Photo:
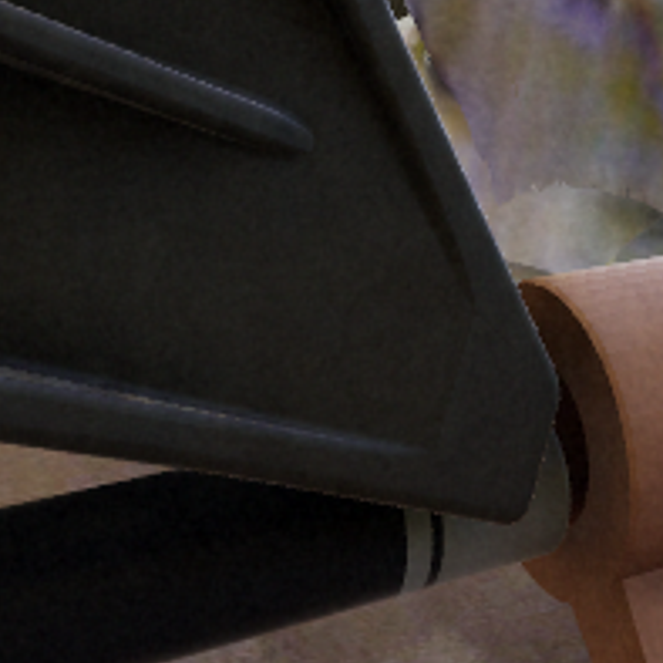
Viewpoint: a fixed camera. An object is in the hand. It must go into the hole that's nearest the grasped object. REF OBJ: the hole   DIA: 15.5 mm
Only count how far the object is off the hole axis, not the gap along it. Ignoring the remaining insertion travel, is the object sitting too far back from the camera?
No.
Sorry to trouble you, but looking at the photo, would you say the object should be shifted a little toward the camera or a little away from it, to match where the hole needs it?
away
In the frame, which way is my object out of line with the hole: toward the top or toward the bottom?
bottom
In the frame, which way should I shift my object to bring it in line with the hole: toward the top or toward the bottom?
top
